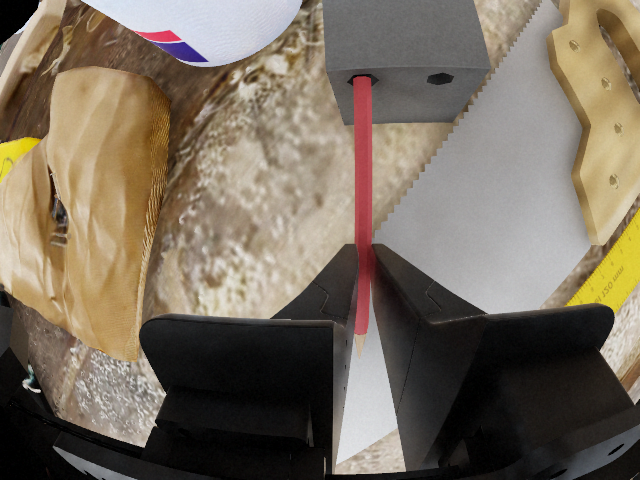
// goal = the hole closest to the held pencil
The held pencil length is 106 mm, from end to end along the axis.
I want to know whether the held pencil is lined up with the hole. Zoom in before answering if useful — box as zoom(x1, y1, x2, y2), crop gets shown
zoom(300, 30, 440, 170)
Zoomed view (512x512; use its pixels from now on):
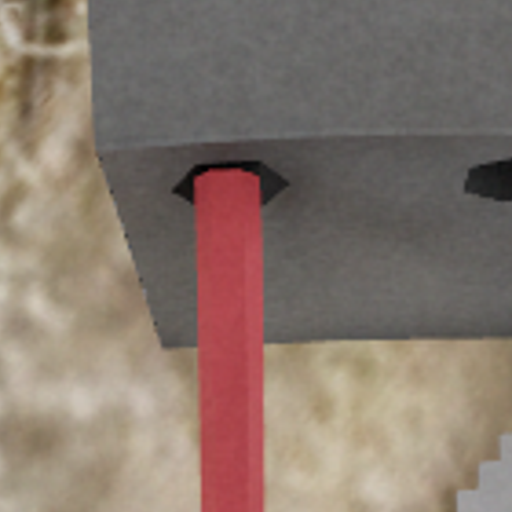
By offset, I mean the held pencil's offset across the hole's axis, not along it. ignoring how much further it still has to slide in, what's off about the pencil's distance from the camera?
it's too close
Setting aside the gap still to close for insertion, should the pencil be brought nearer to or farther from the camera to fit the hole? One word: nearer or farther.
farther
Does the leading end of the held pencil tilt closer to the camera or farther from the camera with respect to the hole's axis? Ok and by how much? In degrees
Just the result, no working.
11° closer
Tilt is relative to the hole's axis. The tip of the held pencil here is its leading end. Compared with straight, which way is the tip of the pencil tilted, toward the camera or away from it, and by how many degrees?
Toward the camera, 11°
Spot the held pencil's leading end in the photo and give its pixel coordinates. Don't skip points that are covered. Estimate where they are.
[227, 177]
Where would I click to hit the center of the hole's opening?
[230, 186]
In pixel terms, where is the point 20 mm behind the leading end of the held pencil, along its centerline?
[231, 385]
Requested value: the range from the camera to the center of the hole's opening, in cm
11.7 cm
